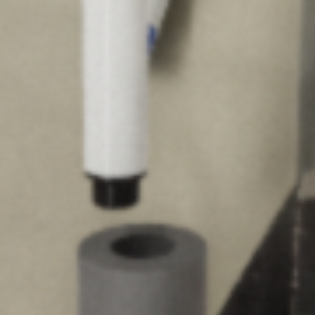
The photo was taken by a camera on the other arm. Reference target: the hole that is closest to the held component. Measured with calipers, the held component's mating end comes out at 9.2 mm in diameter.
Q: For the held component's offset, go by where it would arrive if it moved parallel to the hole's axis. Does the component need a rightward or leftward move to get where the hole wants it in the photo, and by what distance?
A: Rightward, 4 mm
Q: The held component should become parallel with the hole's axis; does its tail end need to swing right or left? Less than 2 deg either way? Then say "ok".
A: ok
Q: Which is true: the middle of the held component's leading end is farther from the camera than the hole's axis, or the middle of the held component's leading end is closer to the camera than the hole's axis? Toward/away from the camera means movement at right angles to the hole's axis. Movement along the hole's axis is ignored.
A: Farther
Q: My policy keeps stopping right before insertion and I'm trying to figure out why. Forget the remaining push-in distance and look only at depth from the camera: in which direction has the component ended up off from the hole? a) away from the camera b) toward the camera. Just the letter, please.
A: a
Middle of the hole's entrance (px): (143, 245)
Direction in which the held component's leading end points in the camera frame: [-0.04, 0.97, 0.23]
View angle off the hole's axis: 68 deg
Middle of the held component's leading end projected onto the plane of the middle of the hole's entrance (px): (116, 238)
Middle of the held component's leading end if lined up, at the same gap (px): (143, 208)
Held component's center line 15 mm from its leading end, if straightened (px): (115, 105)
